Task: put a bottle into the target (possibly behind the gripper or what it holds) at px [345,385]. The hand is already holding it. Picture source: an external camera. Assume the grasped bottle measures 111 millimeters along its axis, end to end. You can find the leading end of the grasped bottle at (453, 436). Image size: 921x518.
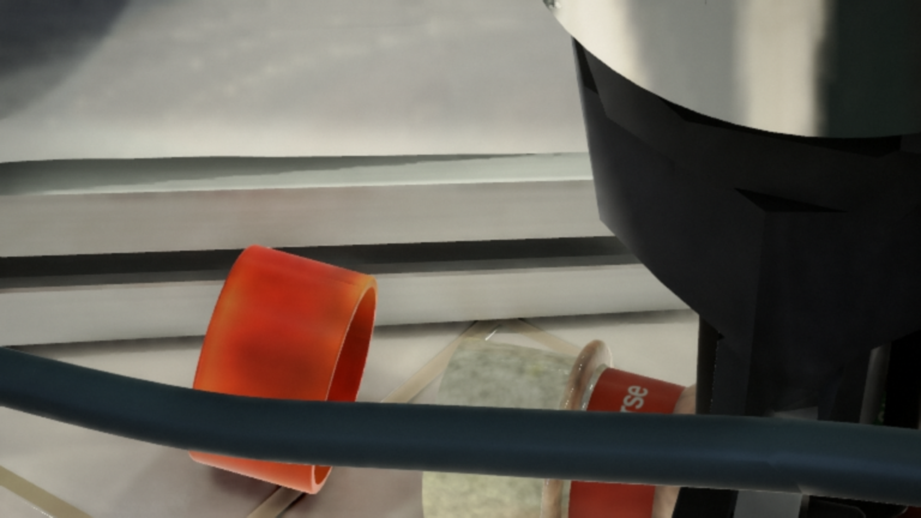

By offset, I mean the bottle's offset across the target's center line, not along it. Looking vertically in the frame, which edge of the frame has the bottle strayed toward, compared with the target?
The bottom edge
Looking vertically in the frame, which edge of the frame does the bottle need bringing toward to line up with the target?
The top edge
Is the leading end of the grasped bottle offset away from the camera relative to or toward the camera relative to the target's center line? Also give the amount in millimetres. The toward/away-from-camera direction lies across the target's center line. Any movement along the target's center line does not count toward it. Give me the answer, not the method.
toward, 1.5 mm
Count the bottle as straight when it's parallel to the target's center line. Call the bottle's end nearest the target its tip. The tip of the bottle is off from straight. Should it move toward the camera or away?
toward
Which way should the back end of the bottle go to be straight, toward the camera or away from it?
Away from the camera, by 9°.
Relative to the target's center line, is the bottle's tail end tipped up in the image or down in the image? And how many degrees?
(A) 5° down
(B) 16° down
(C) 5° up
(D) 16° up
C
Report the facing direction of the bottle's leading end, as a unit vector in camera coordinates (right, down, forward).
[-0.95, -0.16, 0.25]
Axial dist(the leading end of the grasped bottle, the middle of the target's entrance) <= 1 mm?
no
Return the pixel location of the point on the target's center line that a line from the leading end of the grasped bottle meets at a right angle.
(459, 417)
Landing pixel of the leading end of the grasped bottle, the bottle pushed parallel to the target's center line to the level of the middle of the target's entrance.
(338, 404)
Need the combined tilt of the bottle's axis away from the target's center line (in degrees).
10°
